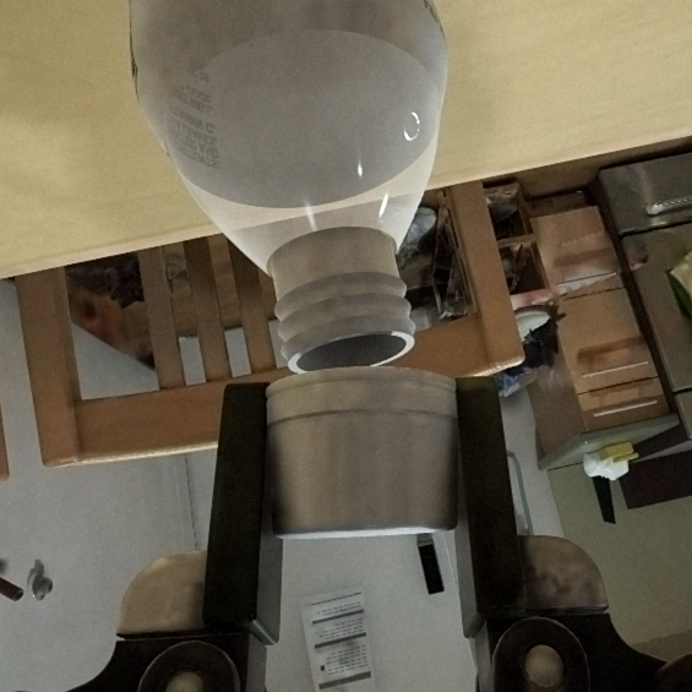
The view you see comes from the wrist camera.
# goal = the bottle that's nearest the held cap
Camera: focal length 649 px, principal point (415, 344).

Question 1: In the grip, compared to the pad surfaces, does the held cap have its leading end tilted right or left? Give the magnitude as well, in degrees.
0°

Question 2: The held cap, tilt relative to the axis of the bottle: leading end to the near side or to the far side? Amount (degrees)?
0°

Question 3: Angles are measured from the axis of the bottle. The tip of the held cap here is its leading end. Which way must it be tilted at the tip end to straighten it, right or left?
left

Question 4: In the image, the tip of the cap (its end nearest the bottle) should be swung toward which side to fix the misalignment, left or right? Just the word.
left

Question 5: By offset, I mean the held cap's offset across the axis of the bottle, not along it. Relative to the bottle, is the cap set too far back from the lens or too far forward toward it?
Too far forward toward the lens, 14 mm.

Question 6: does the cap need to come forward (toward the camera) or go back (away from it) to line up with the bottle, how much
back, 14 mm
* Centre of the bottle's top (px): (352, 354)
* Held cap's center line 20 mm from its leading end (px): (366, 512)
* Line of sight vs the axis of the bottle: 73°
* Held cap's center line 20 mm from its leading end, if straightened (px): (386, 510)
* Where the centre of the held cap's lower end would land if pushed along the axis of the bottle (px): (350, 331)
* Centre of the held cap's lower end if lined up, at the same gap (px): (363, 409)
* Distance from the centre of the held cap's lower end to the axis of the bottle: 14 mm
